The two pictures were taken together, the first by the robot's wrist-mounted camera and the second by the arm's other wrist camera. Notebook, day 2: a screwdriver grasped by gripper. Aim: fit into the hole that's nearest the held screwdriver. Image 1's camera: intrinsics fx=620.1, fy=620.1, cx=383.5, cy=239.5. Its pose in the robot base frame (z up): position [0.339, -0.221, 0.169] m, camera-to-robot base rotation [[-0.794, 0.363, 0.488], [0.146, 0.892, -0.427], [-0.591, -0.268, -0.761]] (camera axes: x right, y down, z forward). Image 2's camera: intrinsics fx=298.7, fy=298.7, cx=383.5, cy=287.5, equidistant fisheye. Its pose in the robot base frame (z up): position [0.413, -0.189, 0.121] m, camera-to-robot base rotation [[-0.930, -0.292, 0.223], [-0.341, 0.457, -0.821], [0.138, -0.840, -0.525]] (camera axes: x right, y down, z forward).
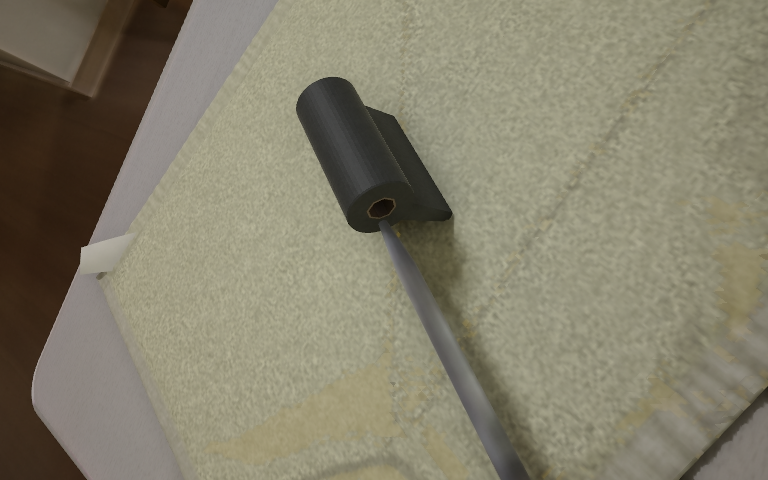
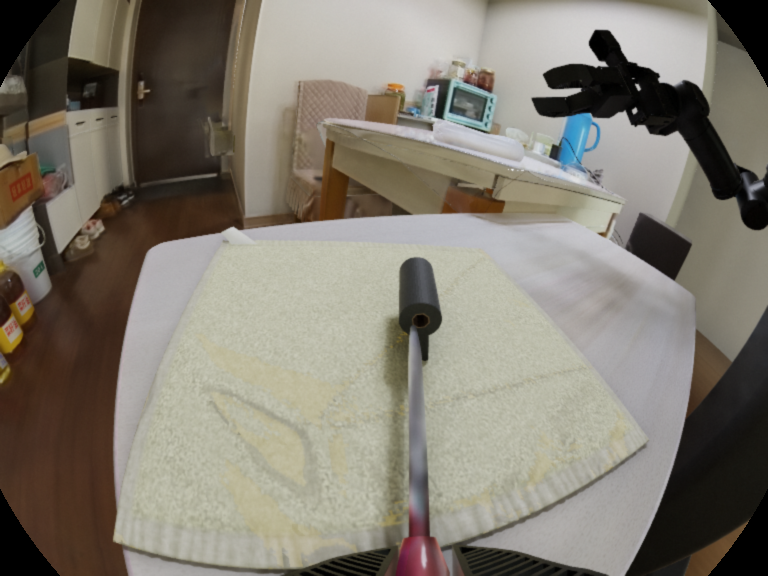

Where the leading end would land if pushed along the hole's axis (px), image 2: (413, 324)
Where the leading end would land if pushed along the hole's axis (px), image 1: (380, 218)
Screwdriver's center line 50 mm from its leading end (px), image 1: (456, 368)
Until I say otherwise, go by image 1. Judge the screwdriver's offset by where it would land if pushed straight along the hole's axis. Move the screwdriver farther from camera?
No
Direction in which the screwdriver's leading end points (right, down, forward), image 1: [-0.37, -0.75, 0.55]
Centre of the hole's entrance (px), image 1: (381, 208)
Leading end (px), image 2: (413, 326)
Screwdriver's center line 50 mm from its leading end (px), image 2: (415, 412)
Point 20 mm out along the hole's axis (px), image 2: (422, 348)
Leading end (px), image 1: (382, 222)
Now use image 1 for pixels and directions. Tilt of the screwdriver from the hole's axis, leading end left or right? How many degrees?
0 degrees
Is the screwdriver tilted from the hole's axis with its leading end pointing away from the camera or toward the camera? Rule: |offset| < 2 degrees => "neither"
neither
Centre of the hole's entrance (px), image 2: (420, 320)
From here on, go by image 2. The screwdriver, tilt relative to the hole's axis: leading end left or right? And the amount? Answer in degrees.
Right, 1 degree
